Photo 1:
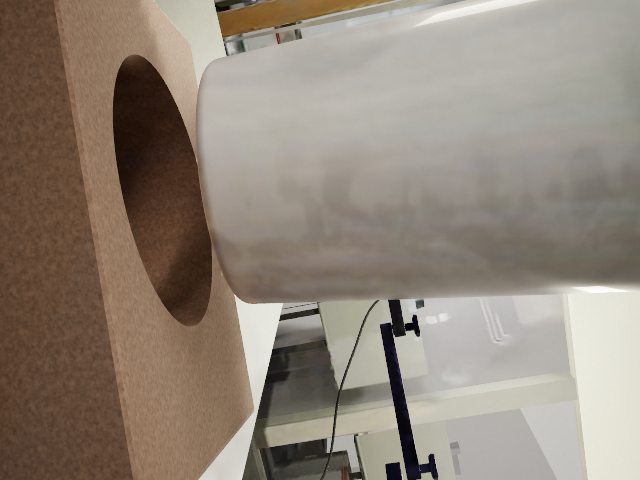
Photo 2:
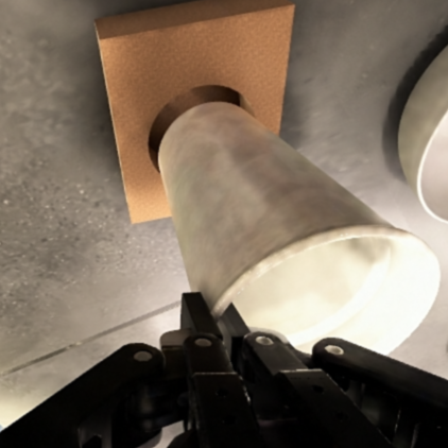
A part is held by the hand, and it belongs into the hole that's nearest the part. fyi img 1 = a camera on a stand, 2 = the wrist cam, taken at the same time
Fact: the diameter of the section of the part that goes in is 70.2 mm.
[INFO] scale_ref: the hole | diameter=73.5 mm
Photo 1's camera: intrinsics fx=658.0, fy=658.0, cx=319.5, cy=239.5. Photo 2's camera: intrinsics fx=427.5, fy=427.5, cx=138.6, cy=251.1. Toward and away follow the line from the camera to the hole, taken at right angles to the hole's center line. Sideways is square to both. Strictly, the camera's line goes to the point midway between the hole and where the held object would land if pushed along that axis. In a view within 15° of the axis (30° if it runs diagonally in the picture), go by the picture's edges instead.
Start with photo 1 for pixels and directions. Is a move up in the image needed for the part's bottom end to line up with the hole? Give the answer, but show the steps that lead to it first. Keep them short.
Leading end at (230, 184), hole at (171, 192)
Gap along the axis ≈ 16.3 mm
Pushed straight in, it lands at (172, 195)
Its miss has a component of 3.5 px down in the image
Scale that way ≈ 3.7 px/mm
Offset = 3.5 / 3.7 = 0.9 mm
So: Yes

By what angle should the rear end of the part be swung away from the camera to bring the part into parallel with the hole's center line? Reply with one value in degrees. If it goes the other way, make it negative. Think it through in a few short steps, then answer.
If it were straight, the part would be seen about 79° from end-on
It's seen about 77° from end-on
Its rear end leans 79 - 77 = 2° towards the camera, so its leading end points away from the camera
So: 2

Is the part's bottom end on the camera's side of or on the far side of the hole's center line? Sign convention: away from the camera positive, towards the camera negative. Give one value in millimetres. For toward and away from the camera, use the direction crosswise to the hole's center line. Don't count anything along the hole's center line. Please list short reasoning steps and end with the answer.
Photo 1: leading end at (230, 184), hole at (171, 192)
Photo 2: leading end at (207, 151), hole at (202, 139)
Let g be the gap along the axis, d the offset away from photo 1's camera, and s the offset downward in photo 1
s ≈ 1.0 mm
In photo 1 it looks 15.9 mm out along the axis: 0.96 g + 0.28 d = 15.9
In photo 2 it looks -0.4 mm across the axis (right is positive): -0.97 d + 0.23 s = -0.4
Solving: g = 16.4 mm, d = 0.6 mm
So: 0.6

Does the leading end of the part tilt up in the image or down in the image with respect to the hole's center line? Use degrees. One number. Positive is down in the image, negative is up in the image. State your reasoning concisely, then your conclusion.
Leading end at (230, 184)
50 mm back along its center line: (415, 160)
If it were straight, that would be at (413, 148)
The difference has a component of 12.2 px down in the image
At about 3.81 px/mm, that's 12.2 / 3.81 = 3.2 mm
Its rear end leans asin(3.2 / 50) = 4° that way, so its leading end points up in the image
So: -4
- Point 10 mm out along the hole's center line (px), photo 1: (206, 185)
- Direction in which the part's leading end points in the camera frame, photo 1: [-0.99, 0.12, 0.11]
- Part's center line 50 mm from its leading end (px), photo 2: (233, 192)
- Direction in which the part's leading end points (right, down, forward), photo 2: [-0.17, -0.63, 0.76]
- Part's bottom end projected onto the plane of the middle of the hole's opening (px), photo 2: (201, 138)
